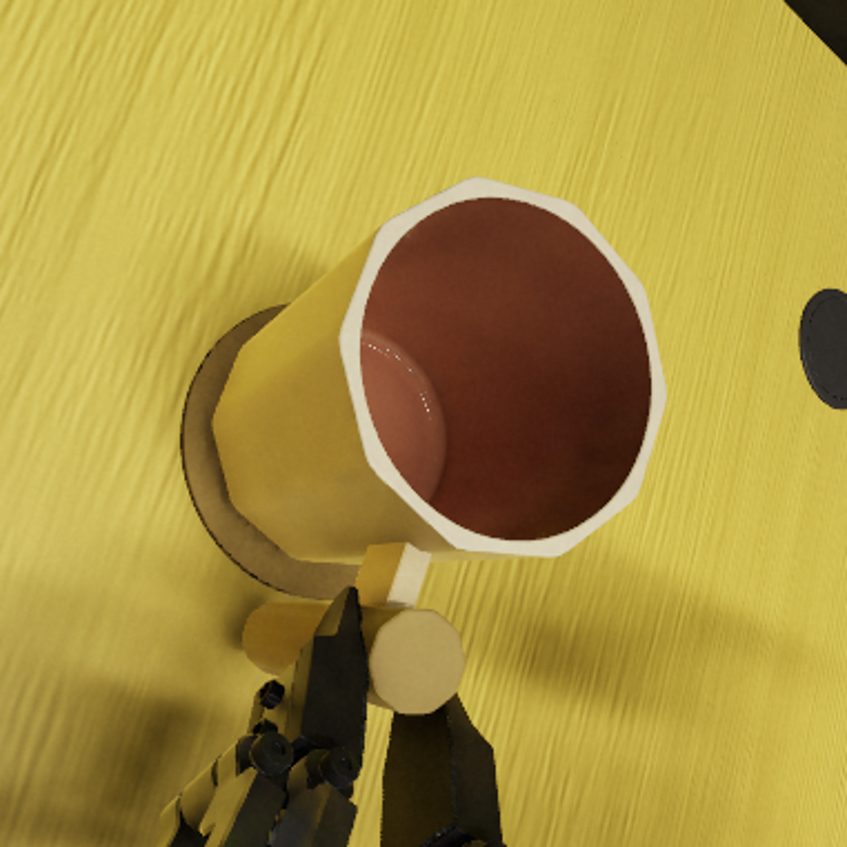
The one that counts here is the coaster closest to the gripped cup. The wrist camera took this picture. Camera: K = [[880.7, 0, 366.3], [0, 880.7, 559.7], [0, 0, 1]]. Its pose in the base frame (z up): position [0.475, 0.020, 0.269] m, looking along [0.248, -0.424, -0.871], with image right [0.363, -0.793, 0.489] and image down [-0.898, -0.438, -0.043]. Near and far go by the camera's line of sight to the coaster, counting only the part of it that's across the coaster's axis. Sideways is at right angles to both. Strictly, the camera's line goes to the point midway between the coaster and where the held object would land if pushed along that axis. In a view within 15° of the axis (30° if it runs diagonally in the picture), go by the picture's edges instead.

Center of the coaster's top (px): [327, 450]
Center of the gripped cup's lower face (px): [338, 439]
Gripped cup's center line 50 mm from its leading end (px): [407, 412]
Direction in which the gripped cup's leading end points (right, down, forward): [-0.40, 0.02, 0.91]
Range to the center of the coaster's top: 30.1 cm
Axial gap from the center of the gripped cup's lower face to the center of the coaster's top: 15 mm
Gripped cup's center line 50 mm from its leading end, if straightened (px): [422, 409]
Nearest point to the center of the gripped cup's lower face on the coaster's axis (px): [349, 443]
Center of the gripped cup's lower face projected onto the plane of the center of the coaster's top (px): [317, 446]

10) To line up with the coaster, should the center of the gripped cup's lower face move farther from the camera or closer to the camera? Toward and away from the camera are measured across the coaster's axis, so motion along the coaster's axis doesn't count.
Farther

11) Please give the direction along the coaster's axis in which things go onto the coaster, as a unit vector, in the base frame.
[0.00, 0.00, -1.00]

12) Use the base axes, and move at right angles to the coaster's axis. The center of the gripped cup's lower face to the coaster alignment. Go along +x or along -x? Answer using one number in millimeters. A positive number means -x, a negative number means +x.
-1

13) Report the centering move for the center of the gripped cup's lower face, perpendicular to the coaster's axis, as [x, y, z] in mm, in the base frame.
[0.7, -4.0, 0.0]

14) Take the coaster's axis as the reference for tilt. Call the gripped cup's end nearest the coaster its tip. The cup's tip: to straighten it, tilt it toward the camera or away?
Toward, by 5.6°.

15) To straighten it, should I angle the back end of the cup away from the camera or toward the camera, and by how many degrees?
Away from the camera, 5.6 degrees

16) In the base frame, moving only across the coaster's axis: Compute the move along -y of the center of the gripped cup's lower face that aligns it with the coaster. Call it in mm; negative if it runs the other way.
+4
